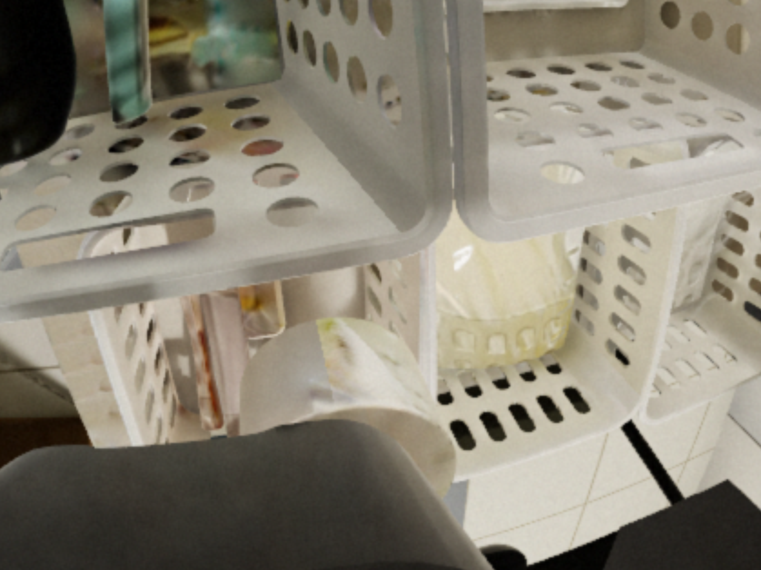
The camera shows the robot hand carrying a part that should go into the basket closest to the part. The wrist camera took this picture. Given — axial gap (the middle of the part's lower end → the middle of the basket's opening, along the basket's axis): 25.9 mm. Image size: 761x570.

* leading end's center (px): (330,393)
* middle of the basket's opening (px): (276,397)
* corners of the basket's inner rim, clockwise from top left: (77,234), (424,191), (415,495), (172,531)
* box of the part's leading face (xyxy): [239, 317, 418, 456]
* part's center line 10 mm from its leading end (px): (334,413)
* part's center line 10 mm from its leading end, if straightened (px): (336,413)
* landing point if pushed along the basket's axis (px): (317,349)
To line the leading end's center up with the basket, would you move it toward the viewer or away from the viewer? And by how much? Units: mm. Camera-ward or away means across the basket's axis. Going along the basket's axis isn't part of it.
away, 19 mm
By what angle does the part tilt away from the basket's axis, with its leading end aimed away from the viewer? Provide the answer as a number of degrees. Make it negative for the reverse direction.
1
